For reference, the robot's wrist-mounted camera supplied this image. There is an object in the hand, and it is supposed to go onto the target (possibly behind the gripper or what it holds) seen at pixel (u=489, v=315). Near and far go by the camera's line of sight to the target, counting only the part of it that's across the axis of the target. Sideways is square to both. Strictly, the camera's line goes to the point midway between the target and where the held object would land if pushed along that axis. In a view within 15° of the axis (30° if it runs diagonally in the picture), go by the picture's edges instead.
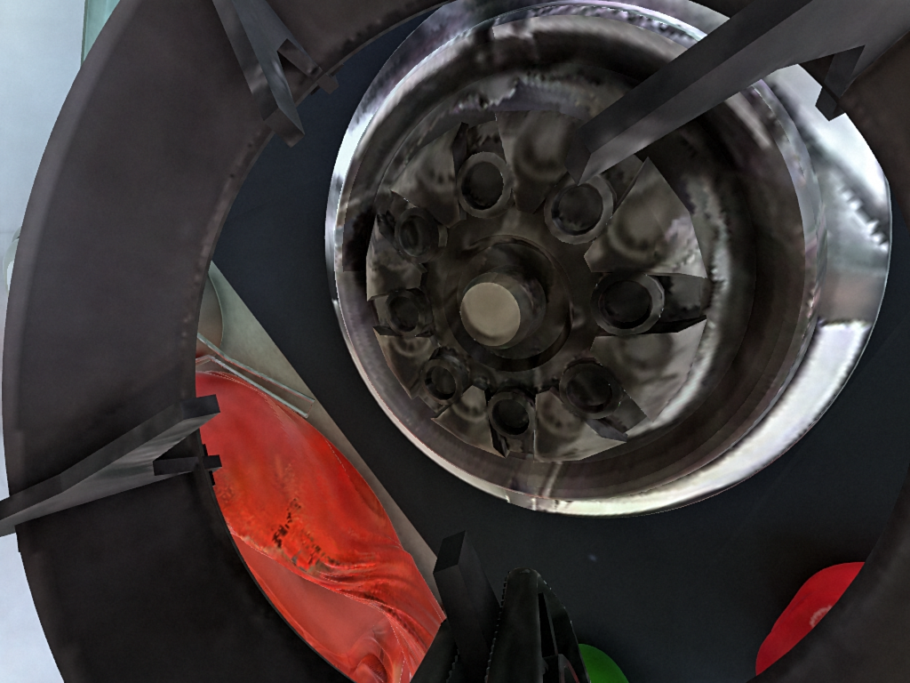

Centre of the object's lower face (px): (446, 332)
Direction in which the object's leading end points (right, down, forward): [0.38, 0.10, 0.92]
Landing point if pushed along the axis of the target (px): (498, 304)
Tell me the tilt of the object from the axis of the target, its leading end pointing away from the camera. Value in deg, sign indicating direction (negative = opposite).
+17
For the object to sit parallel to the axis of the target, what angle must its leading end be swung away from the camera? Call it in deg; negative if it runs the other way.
-17
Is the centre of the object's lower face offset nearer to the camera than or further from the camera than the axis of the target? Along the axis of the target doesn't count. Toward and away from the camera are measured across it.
Nearer
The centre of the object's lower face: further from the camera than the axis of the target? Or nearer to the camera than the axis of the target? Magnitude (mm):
Nearer, 5.8 mm
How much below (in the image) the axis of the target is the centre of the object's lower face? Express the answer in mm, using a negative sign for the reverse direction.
-2.1
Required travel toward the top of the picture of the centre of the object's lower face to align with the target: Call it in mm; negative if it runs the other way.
-2.1
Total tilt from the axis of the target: 24 degrees
